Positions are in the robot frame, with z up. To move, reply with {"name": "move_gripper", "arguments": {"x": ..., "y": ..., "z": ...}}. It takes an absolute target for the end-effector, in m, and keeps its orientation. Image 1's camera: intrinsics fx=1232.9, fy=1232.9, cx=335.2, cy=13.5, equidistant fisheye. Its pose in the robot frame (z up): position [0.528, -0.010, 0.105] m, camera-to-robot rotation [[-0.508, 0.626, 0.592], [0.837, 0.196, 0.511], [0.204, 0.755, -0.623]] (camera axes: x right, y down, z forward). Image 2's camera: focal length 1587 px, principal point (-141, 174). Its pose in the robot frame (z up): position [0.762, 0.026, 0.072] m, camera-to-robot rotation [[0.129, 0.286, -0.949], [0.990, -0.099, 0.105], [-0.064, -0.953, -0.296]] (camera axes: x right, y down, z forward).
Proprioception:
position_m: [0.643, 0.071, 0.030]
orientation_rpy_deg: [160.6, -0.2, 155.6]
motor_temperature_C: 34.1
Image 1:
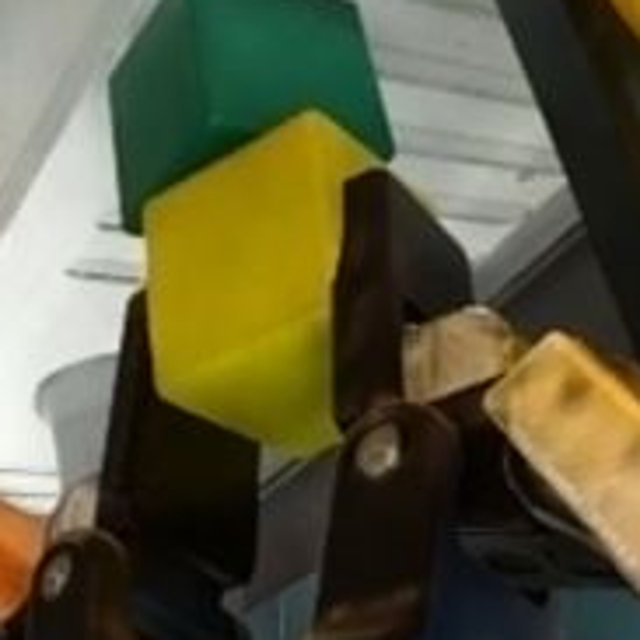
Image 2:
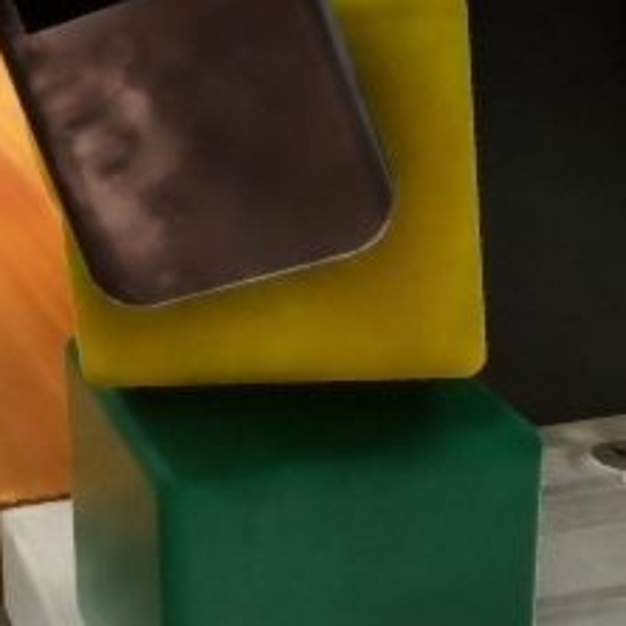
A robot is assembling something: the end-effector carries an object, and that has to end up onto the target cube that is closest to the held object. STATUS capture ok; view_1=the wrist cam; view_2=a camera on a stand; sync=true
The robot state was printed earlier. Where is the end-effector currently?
[0.643, 0.071, 0.030]
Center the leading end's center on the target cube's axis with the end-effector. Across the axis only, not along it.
{"name": "move_gripper", "arguments": {"x": 0.648, "y": 0.069, "z": 0.030}}
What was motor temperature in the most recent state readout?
34.1 C
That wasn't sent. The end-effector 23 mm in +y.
{"name": "move_gripper", "arguments": {"x": 0.643, "y": 0.094, "z": 0.030}}
